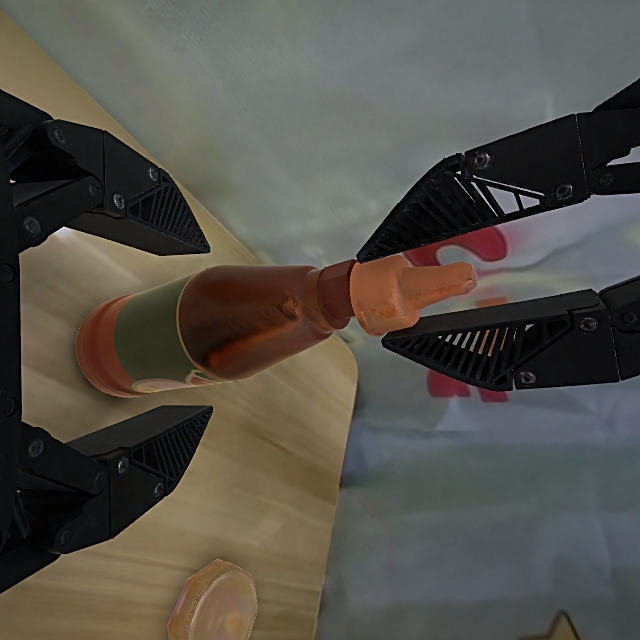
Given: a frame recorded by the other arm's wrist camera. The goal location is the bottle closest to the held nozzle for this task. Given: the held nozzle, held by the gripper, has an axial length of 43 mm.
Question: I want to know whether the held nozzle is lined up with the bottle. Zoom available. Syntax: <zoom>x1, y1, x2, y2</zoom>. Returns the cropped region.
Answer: <zoom>310, 220, 510, 420</zoom>
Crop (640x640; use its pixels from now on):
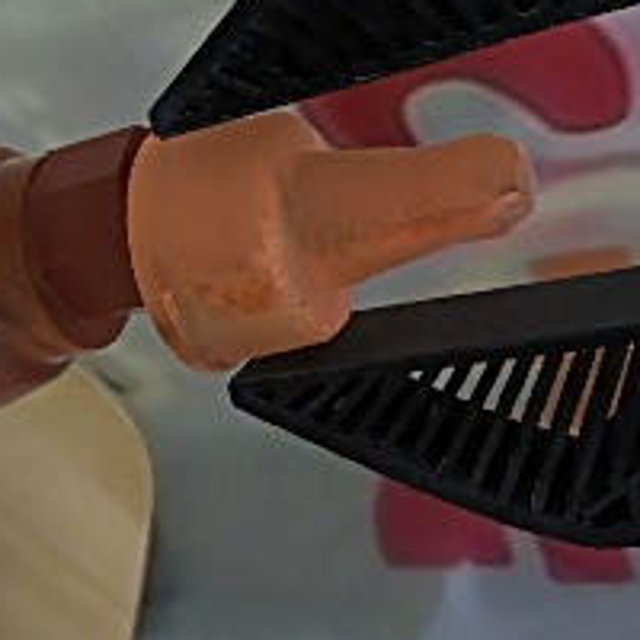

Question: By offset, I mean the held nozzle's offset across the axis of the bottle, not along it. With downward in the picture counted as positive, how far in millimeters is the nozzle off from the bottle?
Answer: +5.3 mm

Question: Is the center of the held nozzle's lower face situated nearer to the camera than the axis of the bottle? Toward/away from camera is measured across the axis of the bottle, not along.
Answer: Yes

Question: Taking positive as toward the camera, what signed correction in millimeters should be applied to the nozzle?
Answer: -2.2 mm
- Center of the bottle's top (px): [167, 214]
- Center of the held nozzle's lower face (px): [188, 251]
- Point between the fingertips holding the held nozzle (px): [224, 241]
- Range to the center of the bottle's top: 16.3 cm
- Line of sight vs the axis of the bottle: 62 degrees
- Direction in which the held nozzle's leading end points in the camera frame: [-0.82, 0.16, 0.55]
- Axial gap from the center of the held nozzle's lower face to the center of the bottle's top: 2.8 mm
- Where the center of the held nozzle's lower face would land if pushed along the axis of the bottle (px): [169, 255]
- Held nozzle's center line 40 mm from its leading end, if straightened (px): [504, 179]
